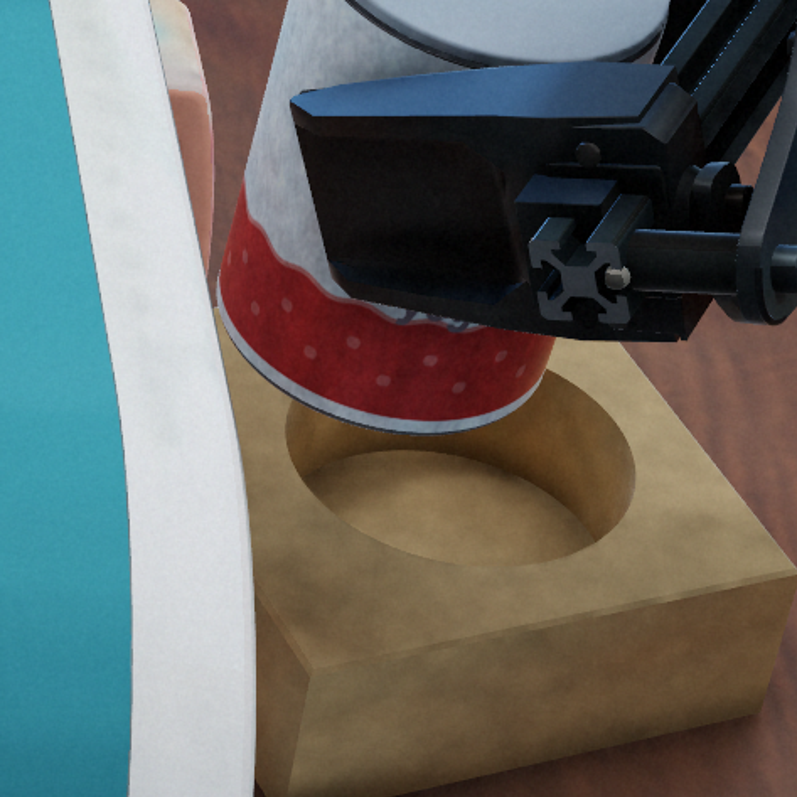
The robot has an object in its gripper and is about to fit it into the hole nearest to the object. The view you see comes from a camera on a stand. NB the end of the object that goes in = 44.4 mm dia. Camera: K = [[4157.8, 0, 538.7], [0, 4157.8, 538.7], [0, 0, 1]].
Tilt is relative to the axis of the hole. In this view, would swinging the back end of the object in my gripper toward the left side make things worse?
No

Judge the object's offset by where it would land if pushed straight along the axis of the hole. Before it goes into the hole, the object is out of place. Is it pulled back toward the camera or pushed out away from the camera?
Pulled back

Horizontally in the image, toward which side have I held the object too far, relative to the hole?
The left.

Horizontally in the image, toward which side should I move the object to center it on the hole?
The right.
